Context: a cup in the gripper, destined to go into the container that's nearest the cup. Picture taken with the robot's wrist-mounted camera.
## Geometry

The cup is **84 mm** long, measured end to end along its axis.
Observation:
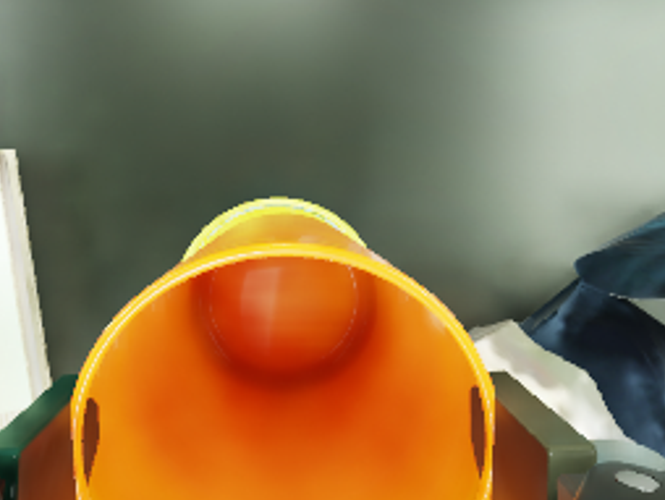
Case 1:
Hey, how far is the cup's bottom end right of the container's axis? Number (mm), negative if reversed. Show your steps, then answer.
Leading end at [282, 299], container at [278, 302]
Gap along the axis ≈ 39.2 mm
Pushed straight in, it lands at [280, 283]
Its miss has a component of 2.4 px right
Scale that way ≈ 2.69 px/mm
Offset = 2.4 / 2.69 = 0.9 mm
So: +0.9
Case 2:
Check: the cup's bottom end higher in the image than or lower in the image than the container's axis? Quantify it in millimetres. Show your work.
Leading end at [282, 299], container at [278, 302]
Gap along the axis ≈ 39.2 mm
Pushed straight in, it lands at [280, 283]
Its miss has a component of 19.6 px up in the image
Scale that way ≈ 2.7 px/mm
Offset = 19.6 / 2.7 = 7.3 mm
So: 7.3 mm higher
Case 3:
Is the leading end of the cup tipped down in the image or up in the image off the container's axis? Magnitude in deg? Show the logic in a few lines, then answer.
Leading end at [282, 299]
50 mm back along its center line: [283, 372]
If it were straight, that would be at [287, 334]
The difference has a component of 38.6 px down in the image
At about 4.36 px/mm, that's 38.6 / 4.36 = 8.9 mm
Its back end leans asin(8.9 / 50) = 10° that way, so its leading end points up in the image
So: 10 degrees up
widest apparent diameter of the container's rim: 199 px
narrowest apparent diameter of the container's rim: 195 px
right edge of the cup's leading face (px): [366, 299]
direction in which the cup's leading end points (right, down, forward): [-0.02, -0.16, 0.99]
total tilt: 10 degrees
